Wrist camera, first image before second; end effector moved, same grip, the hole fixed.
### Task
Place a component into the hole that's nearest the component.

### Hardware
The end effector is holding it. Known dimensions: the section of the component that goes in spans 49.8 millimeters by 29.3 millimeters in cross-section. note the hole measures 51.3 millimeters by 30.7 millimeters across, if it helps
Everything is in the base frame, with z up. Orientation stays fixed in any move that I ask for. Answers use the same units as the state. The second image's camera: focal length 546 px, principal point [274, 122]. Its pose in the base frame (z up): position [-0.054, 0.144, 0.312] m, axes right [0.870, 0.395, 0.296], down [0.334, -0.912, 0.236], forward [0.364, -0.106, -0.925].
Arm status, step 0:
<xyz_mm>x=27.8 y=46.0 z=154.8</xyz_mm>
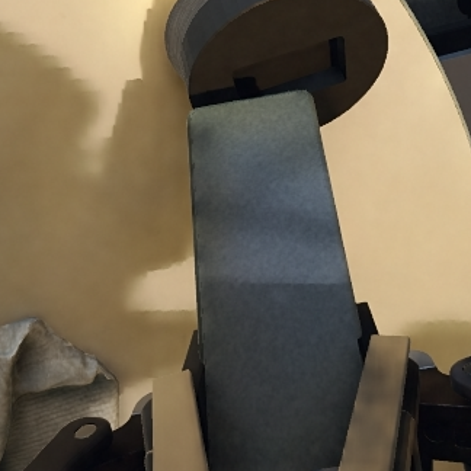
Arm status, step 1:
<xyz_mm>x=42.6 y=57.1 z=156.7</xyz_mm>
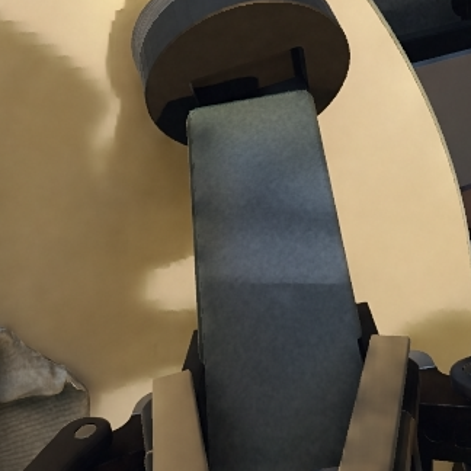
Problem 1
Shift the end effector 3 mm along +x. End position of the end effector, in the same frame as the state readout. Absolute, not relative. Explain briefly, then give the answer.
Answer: Now at x=42.6 y=57.1 z=156.7
Move by x=3.0 y=0.0 z=0.0
x: 42.6 + 3.0 = 45.6
y: 57.1 + 0.0 = 57.1
z: 156.7 + 0.0 = 156.7
Answer: x=45.6 y=57.1 z=156.7
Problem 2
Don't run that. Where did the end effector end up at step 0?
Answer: x=27.8 y=46.0 z=154.8
